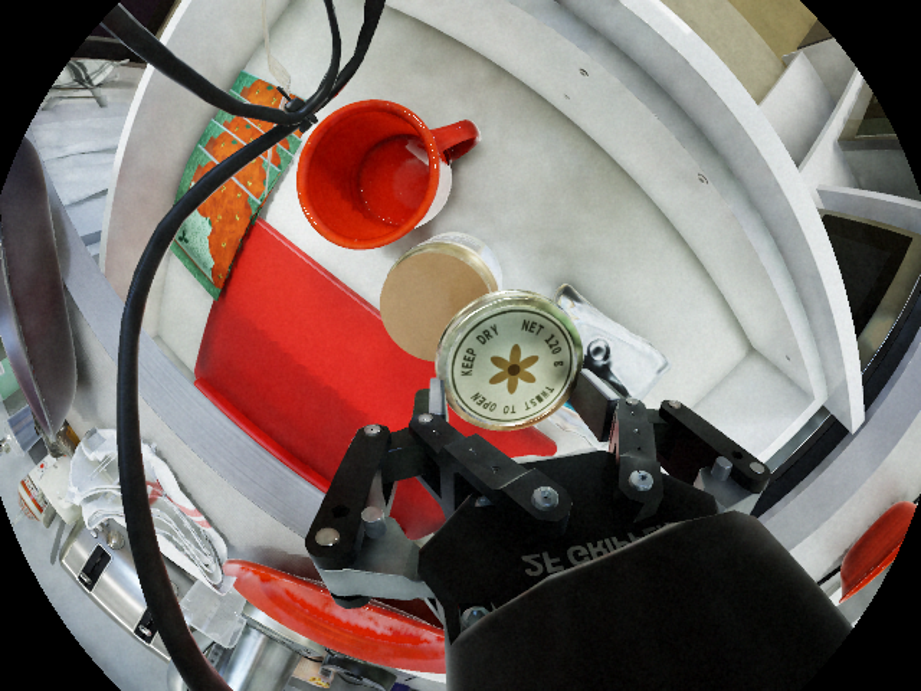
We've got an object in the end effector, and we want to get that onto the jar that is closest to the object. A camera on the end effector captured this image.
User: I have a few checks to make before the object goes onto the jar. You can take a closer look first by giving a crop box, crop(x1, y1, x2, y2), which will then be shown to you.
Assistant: crop(380, 170, 740, 530)
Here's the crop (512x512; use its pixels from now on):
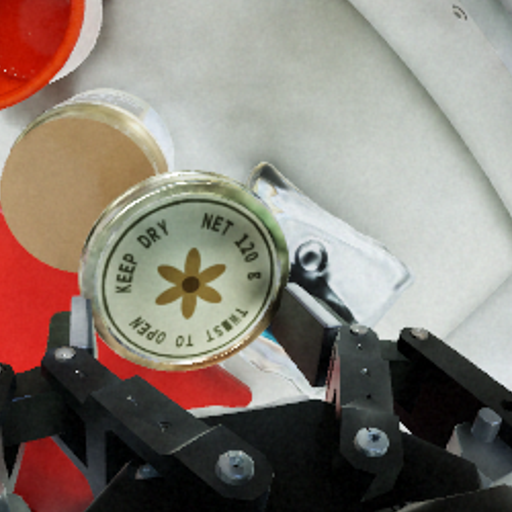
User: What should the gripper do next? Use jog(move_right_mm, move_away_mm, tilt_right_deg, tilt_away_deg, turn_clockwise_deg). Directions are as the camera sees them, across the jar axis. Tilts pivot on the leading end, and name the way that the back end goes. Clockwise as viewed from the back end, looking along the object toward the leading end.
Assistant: jog(-46.6, -3.1, -11, 5, 0)
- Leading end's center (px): (185, 274)
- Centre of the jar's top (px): (77, 199)
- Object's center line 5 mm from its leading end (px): (188, 280)
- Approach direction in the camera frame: [0.14, -0.42, 0.90]
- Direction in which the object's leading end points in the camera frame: [-0.07, -0.38, 0.92]
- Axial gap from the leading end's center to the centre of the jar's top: 0.0316 m
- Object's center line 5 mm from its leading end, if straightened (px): (185, 281)
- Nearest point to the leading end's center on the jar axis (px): (58, 228)
